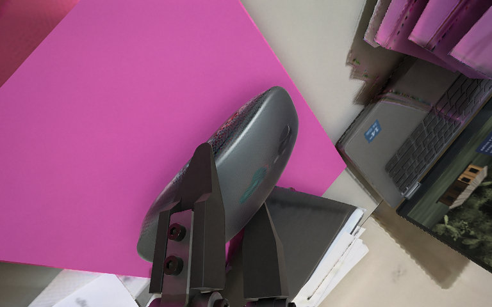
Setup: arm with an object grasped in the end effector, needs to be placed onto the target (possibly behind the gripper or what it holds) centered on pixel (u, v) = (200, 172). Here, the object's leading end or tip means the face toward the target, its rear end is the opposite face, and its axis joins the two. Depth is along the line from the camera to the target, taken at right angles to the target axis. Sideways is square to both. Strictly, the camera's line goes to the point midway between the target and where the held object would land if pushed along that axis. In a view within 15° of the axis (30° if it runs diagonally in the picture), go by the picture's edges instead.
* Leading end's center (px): (222,170)
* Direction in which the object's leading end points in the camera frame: [-0.62, -0.46, 0.63]
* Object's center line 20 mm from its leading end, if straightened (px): (240,190)

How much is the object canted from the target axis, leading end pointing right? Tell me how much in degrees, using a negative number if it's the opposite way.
-4

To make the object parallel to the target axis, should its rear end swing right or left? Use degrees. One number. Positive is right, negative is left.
-4

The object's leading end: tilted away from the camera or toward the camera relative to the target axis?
Toward
